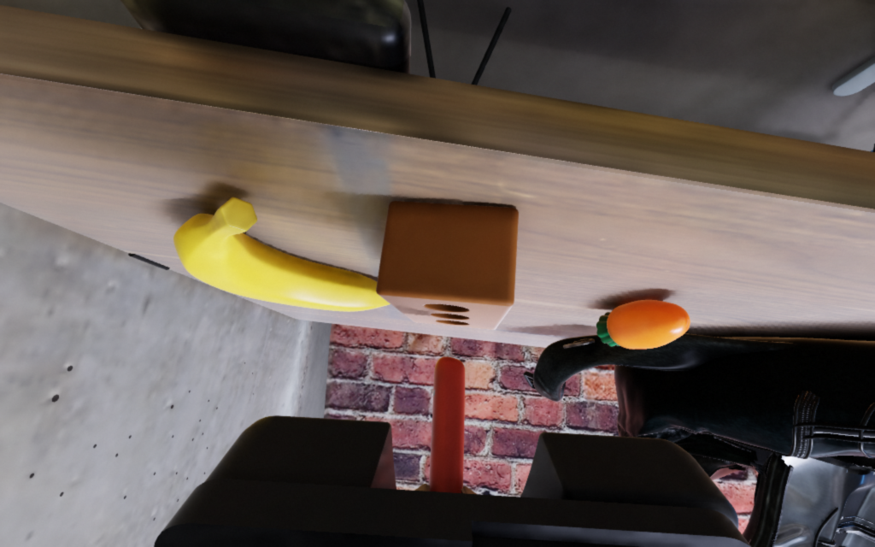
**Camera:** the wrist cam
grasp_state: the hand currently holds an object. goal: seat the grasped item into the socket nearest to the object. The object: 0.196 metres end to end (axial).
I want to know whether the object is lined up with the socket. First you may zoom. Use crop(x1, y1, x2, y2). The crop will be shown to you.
crop(350, 250, 580, 480)
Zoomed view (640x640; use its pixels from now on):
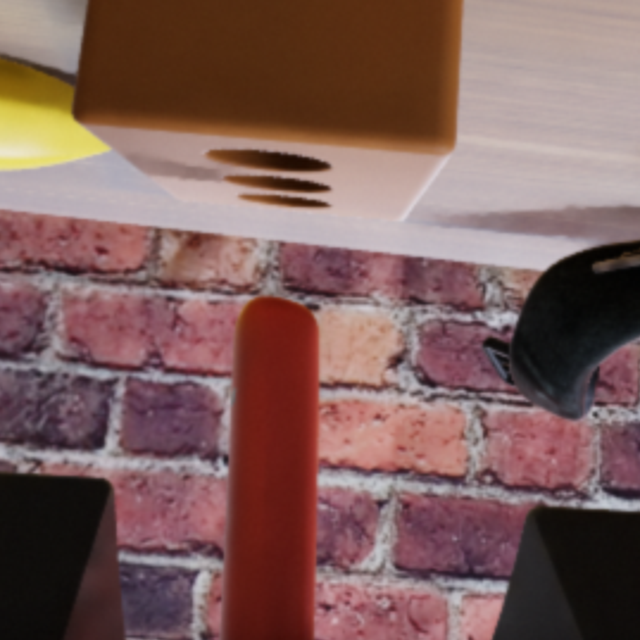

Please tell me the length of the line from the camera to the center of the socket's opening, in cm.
18.5 cm

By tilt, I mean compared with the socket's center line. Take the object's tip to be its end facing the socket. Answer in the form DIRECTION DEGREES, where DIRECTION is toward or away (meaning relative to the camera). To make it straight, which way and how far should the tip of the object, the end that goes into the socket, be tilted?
toward 29

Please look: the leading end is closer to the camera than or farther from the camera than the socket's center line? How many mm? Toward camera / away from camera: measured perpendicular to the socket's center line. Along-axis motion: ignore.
Unclear from this view: somewhere between 11.0 mm closer and 3.0 mm farther. A closer look or another angle would help.

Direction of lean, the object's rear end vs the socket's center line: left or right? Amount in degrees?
left, 1 degree

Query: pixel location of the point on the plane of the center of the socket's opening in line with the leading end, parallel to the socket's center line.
(288, 184)

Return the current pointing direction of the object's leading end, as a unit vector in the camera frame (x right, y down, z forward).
[0.13, -0.72, 0.68]

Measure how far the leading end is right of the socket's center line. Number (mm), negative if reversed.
2.2

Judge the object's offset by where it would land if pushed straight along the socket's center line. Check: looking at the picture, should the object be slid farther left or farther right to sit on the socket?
Farther left

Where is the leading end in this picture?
(277, 306)

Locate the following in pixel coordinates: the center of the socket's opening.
(276, 183)
